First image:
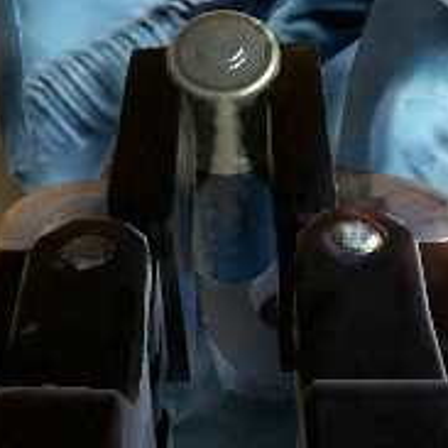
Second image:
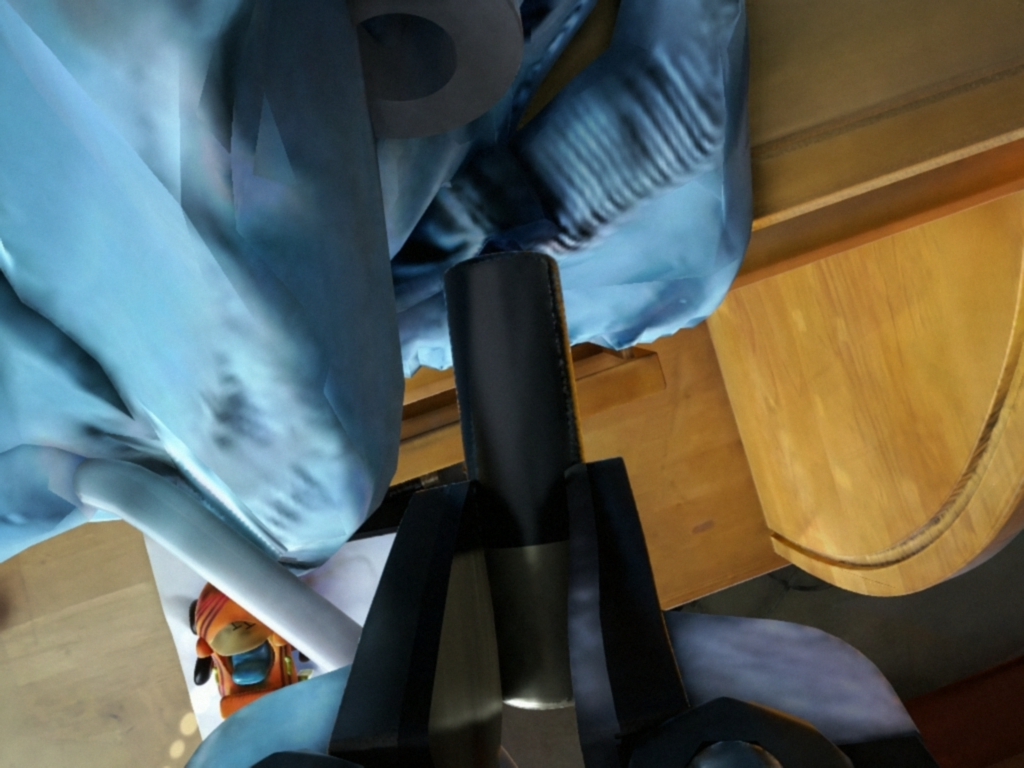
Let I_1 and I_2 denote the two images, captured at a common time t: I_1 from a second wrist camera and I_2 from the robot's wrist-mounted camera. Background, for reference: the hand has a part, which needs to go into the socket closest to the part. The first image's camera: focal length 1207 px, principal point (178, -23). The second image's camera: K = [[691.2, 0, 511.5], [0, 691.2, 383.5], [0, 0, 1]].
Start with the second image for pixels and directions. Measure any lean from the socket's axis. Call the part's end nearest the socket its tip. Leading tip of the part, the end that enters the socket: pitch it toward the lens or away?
Away
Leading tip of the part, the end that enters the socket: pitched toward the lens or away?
Toward the lens
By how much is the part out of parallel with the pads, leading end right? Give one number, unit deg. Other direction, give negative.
0.7
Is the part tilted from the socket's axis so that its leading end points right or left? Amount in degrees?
Left, 0.9°
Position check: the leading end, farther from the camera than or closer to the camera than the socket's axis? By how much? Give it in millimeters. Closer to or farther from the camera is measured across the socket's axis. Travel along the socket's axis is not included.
Closer, 3 mm
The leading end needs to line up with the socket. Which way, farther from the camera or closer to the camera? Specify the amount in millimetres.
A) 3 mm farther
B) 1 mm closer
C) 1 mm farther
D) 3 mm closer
A
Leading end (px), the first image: (232, 245)
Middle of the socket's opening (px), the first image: (296, 291)
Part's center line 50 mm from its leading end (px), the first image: (222, 45)
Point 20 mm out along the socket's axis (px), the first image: (297, 260)
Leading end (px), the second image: (499, 266)
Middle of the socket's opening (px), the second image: (399, 60)
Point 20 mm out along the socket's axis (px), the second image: (411, 190)
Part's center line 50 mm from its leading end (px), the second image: (556, 698)
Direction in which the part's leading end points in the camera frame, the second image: [-0.13, -0.99, 0.08]
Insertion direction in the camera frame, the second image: [-0.12, -0.95, 0.28]
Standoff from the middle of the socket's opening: 33 mm
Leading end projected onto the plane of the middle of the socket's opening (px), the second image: (470, 40)
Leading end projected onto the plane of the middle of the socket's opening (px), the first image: (239, 298)
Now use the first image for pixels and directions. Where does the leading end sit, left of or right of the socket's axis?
Left
